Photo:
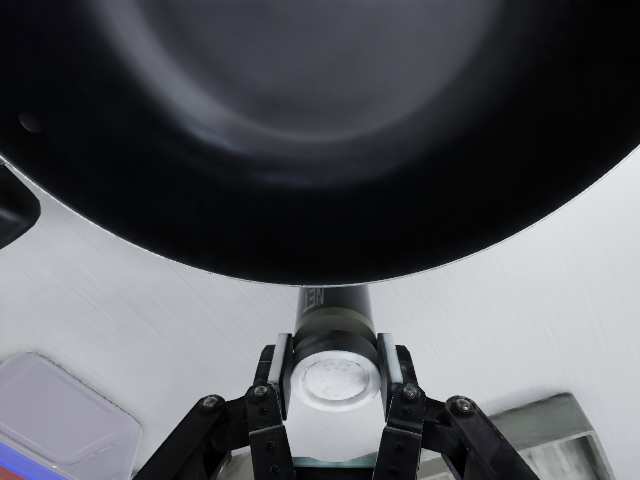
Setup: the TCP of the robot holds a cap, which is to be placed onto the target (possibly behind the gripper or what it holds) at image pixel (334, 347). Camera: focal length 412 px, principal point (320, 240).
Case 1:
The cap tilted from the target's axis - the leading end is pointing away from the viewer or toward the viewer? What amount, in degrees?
2° toward
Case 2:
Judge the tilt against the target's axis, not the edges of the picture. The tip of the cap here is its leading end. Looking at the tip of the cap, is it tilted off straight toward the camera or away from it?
Toward
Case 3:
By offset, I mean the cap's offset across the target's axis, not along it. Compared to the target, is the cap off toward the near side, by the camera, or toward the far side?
Toward the far side, 3.2 mm.
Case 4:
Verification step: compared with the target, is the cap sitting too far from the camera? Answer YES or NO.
YES
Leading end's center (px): (334, 361)
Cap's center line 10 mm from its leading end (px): (335, 378)
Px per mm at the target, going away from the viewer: 1.5
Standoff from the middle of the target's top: 5.9 mm
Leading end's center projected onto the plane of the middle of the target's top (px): (334, 351)
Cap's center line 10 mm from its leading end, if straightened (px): (335, 378)
